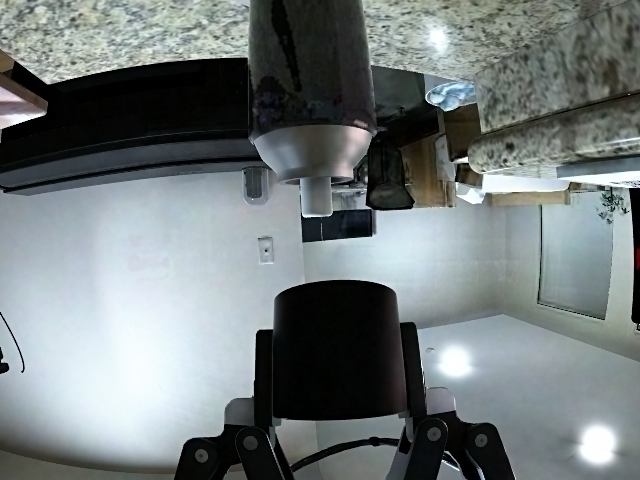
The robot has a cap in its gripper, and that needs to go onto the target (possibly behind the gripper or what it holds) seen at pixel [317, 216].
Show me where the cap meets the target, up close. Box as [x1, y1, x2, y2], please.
[190, 160, 450, 420]
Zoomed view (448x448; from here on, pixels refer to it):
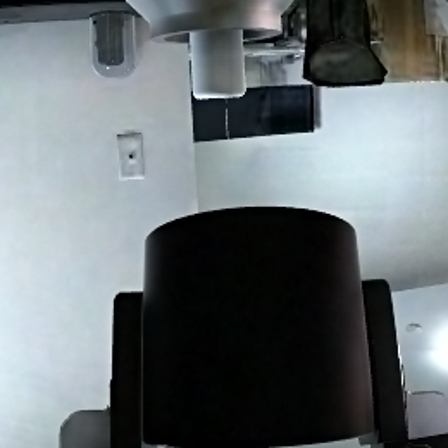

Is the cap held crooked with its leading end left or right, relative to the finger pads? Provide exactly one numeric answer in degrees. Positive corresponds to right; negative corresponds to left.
+0.6

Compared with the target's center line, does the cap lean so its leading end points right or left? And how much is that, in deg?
1.0 degrees right

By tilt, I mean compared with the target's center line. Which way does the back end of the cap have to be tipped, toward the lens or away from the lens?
Away from the lens

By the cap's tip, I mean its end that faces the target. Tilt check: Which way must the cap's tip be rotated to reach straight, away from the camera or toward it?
The tip must be rotated 34.2° toward the camera.
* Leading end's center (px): (250, 245)
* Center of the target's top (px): (219, 97)
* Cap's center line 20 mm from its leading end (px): (253, 326)
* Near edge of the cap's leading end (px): (252, 205)
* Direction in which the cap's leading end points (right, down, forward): [-0.02, -0.87, 0.49]
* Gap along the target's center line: 36.1 mm
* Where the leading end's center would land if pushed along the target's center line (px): (242, 96)
